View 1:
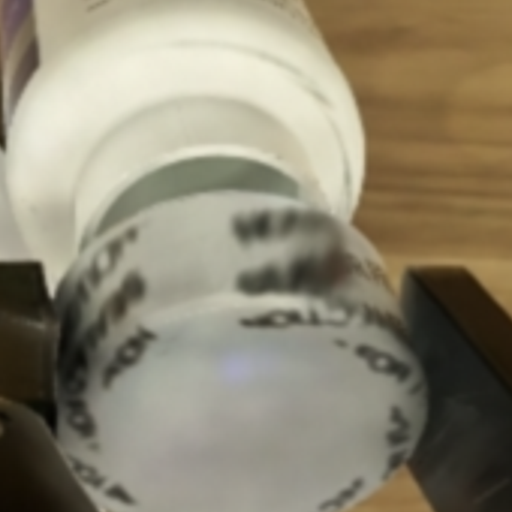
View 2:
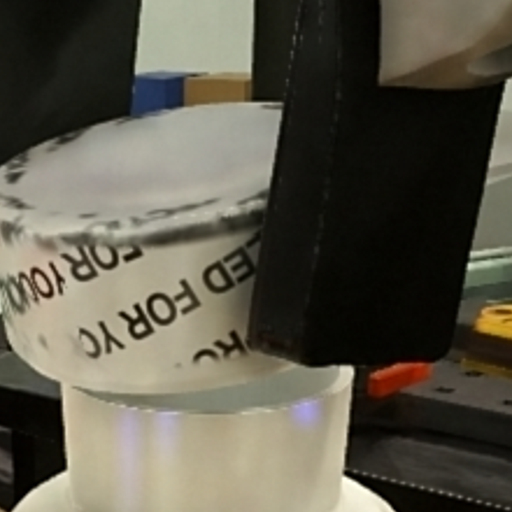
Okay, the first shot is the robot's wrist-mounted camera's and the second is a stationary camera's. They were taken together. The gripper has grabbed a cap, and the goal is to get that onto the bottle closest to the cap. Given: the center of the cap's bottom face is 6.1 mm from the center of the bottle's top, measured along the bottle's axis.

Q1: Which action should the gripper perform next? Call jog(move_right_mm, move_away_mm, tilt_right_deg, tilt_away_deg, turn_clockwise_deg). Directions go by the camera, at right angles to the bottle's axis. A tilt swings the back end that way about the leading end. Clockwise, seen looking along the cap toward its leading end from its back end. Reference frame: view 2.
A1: jog(1.5, 1.6, 7, 9, 0)
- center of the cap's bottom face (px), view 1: (215, 308)
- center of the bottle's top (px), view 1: (209, 262)
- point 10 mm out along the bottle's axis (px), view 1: (222, 312)
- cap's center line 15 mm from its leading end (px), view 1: (236, 412)
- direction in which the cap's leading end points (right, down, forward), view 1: [-0.01, -0.62, 0.79]
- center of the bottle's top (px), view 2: (203, 366)
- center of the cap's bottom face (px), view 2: (189, 316)
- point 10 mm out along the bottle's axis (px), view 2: (204, 276)
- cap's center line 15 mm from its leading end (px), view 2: (170, 181)
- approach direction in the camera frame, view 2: [0.05, 0.95, 0.30]
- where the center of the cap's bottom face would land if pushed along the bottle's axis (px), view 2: (189, 371)
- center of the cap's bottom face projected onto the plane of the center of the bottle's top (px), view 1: (208, 278)
